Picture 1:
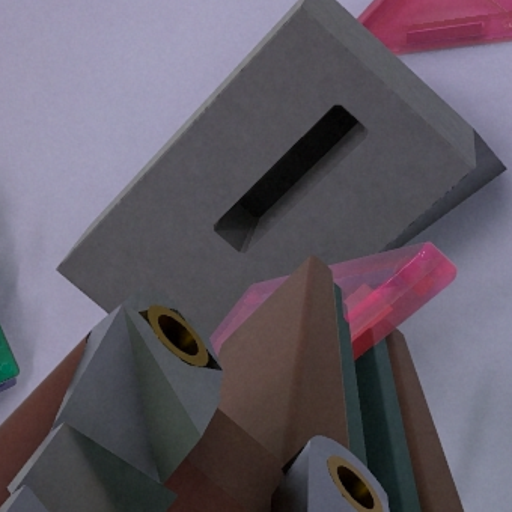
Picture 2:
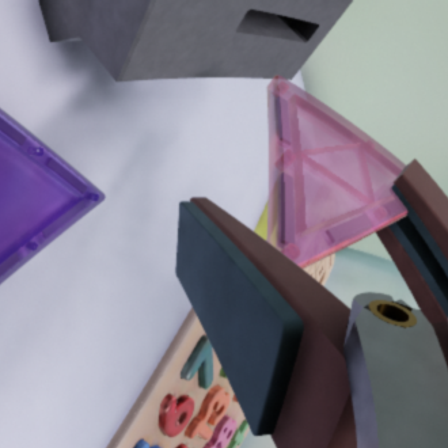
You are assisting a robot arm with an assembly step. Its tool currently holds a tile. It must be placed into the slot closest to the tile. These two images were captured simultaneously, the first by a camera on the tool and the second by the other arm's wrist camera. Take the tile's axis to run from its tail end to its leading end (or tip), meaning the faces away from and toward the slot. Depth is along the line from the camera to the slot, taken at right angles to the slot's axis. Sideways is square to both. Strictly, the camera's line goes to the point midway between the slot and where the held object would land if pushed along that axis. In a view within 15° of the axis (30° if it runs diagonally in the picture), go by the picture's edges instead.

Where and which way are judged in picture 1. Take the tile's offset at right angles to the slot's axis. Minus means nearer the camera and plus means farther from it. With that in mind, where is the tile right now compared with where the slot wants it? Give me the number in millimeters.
+17.4 mm
